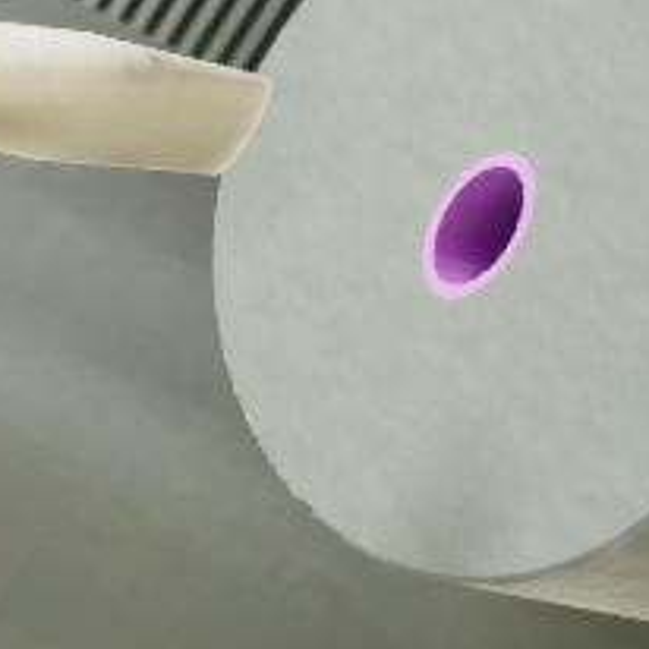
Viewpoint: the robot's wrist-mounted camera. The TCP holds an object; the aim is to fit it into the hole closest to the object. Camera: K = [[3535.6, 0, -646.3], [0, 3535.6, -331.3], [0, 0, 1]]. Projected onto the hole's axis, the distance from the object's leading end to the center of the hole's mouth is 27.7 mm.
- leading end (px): [243, 126]
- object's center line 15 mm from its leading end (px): [77, 101]
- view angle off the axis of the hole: 39°
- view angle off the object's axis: 42°
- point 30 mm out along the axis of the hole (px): [181, 143]
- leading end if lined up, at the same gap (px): [205, 150]
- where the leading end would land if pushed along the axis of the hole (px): [515, 203]
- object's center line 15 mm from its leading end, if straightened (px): [80, 80]
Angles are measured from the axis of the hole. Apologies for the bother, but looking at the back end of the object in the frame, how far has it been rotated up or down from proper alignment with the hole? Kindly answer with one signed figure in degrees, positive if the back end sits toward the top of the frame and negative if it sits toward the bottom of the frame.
-5°
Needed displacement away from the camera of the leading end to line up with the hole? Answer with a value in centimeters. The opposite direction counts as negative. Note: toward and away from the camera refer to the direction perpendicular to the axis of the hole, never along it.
0.26
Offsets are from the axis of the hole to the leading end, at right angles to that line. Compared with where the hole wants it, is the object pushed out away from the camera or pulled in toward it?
Pulled in
